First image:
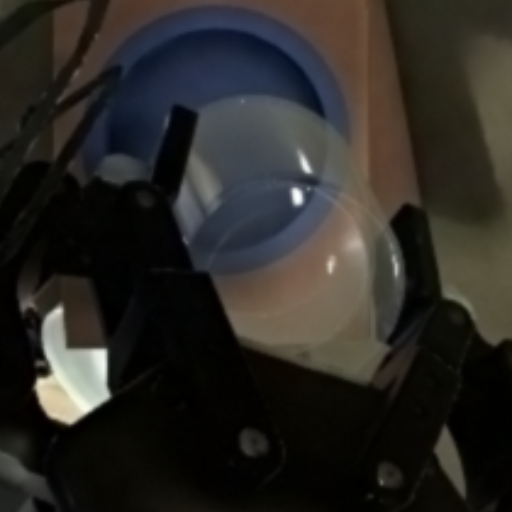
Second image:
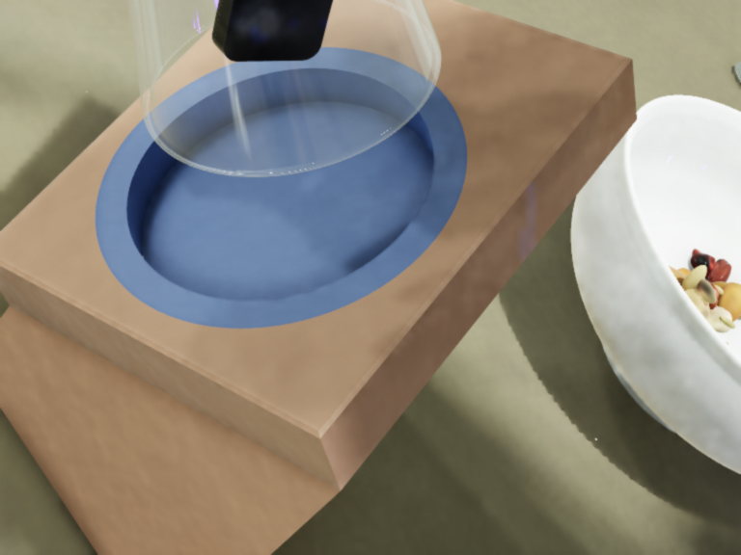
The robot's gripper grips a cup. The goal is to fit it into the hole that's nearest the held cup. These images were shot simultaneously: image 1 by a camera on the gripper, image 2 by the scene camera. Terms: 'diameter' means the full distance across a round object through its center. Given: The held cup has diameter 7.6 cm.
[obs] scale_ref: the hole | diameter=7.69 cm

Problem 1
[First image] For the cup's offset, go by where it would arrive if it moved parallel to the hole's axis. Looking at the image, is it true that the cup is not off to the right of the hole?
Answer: No

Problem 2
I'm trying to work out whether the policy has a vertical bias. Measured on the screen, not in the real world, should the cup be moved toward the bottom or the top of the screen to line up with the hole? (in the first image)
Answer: Top

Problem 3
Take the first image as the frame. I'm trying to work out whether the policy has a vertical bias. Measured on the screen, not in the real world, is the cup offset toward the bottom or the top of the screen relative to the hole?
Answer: Bottom

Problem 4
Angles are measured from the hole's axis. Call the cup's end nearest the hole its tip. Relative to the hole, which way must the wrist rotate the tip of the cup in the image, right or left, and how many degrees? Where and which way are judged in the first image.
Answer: Right, 3 degrees

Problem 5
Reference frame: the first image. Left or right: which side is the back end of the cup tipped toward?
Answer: Right

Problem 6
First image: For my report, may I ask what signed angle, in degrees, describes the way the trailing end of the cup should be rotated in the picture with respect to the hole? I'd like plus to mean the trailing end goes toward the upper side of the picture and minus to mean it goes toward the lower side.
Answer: +6°

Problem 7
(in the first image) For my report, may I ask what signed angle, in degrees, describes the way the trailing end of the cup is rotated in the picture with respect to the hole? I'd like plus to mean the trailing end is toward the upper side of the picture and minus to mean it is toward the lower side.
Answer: -6°
